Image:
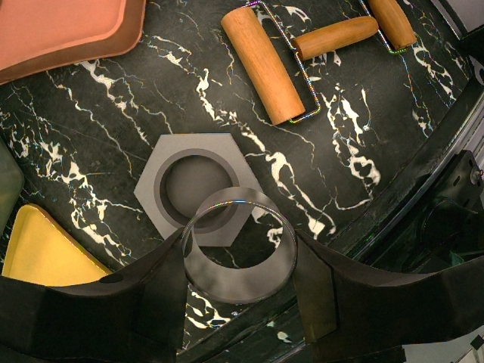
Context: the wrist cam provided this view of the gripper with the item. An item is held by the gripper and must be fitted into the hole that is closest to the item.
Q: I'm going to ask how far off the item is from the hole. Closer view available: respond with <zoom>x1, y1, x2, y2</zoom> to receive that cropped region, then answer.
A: <zoom>110, 90, 330, 310</zoom>
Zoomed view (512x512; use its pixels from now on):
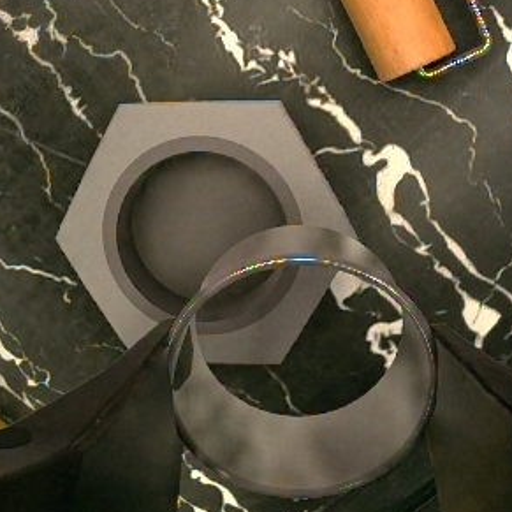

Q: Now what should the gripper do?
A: Shift the item 35.0 mm to the left and 5.4 mm nearer to the camera. Then slide it straight in.
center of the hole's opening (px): [200, 239]
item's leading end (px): [299, 328]
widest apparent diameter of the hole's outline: 175 px
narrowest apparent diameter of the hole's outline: 167 px
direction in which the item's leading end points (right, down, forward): [-0.03, -0.21, 0.98]
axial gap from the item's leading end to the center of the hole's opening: 43.3 mm
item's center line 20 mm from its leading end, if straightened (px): [300, 359]
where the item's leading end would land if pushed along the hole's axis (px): [297, 280]
